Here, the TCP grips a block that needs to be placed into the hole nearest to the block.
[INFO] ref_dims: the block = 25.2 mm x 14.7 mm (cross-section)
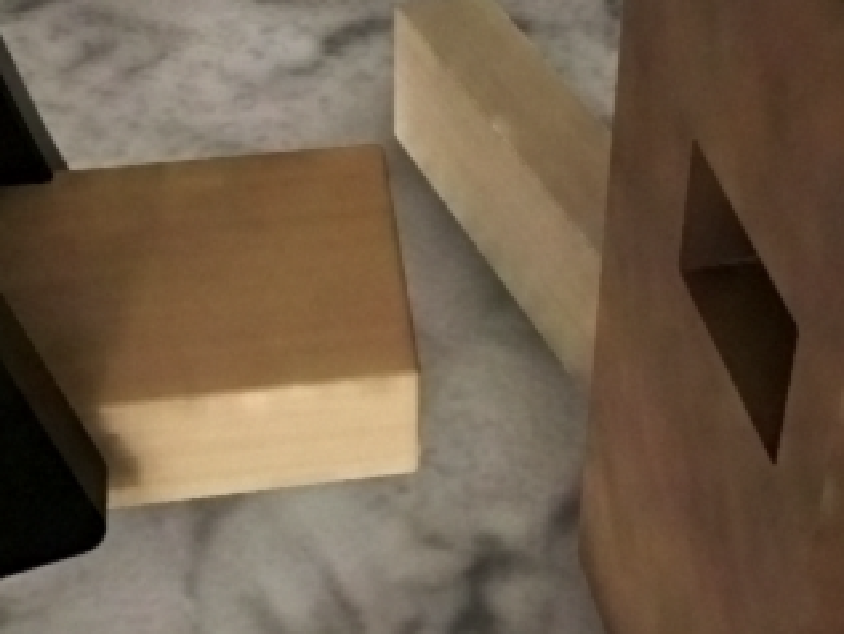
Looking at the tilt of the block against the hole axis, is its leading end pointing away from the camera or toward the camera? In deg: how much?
toward, 4°
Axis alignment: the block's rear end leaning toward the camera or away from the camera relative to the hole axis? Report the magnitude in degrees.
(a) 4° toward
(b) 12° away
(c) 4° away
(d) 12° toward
c
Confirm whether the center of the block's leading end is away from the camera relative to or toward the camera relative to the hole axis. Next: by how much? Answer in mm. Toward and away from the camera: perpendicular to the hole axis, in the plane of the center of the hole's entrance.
away, 5.7 mm
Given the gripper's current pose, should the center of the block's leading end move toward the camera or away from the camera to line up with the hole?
toward
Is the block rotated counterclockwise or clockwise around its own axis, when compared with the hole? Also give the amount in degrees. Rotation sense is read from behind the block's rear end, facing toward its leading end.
clockwise, 11°
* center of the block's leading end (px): (401, 304)
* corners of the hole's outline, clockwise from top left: (693, 135), (799, 329), (775, 468), (677, 269)
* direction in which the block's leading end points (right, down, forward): [0.98, -0.09, 0.18]
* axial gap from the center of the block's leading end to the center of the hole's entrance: 28.0 mm
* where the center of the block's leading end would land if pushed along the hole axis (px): (707, 260)
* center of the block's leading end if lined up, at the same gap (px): (417, 343)
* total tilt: 4°
